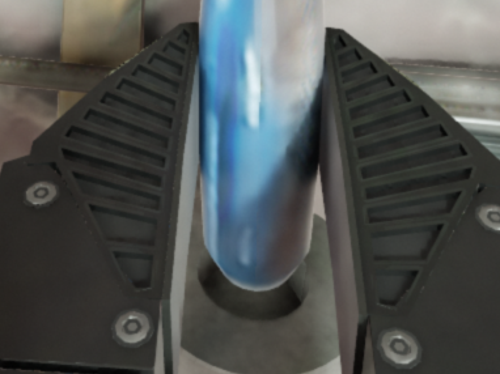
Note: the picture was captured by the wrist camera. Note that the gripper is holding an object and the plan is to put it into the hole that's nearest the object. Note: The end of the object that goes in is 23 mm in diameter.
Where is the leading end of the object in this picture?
(255, 266)
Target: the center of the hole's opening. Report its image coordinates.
(253, 272)
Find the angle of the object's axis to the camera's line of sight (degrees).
44°
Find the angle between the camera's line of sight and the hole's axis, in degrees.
44°
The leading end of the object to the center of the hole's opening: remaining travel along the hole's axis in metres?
0.0051 m
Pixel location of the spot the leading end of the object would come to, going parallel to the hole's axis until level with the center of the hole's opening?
(253, 283)
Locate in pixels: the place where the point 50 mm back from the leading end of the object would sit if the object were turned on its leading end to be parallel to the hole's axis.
(280, 73)
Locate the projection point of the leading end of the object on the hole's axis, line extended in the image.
(255, 254)
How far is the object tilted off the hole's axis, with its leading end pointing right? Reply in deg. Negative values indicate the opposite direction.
4
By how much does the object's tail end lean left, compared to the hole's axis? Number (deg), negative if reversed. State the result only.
4
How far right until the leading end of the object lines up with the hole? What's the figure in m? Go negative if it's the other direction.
-0.0004
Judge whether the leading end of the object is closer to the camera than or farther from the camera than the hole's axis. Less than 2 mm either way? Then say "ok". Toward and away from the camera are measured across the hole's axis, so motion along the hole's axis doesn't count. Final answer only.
Closer
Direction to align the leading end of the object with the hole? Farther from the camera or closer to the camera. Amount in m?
Farther, 0.0032 m
